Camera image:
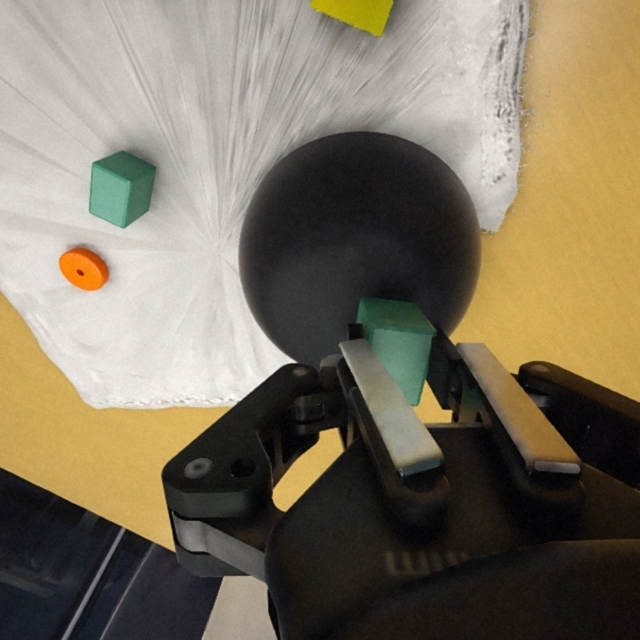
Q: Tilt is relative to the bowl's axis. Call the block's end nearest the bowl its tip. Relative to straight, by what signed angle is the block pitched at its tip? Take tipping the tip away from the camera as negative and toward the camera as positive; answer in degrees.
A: -18°

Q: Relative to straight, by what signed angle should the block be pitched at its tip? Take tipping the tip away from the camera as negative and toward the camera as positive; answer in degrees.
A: +18°

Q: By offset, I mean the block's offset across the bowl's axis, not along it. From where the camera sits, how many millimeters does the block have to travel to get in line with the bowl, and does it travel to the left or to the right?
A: 18.4 mm, to the left

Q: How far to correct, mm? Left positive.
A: 18.4 mm

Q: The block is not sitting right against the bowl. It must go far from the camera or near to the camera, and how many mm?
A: Far from the camera, by 1.7 mm.

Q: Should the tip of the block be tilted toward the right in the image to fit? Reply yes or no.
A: yes

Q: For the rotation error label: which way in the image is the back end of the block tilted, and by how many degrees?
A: Right, 8°

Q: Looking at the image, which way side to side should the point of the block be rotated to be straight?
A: Right
